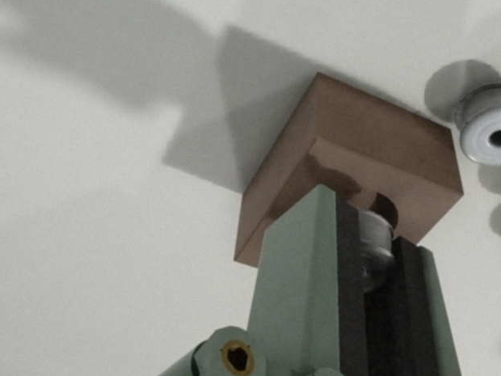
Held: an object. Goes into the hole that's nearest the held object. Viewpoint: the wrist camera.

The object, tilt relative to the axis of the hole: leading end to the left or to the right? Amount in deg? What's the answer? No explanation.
0°
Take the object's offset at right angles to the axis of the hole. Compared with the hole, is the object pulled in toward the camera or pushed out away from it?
Pulled in
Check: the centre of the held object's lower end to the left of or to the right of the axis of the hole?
Left
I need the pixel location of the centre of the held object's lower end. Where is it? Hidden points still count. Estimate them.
(350, 234)
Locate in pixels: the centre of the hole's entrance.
(353, 219)
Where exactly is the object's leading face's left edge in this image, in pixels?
(308, 236)
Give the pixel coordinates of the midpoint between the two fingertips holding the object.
(351, 250)
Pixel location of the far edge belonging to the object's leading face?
(351, 261)
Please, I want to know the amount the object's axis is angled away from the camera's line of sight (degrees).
49
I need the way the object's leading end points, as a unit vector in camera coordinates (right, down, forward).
[-0.02, -0.70, 0.71]
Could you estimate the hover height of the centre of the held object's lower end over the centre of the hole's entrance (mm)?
8.5
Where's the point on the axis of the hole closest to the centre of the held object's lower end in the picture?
(354, 243)
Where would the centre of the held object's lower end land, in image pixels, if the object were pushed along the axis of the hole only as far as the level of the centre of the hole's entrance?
(350, 210)
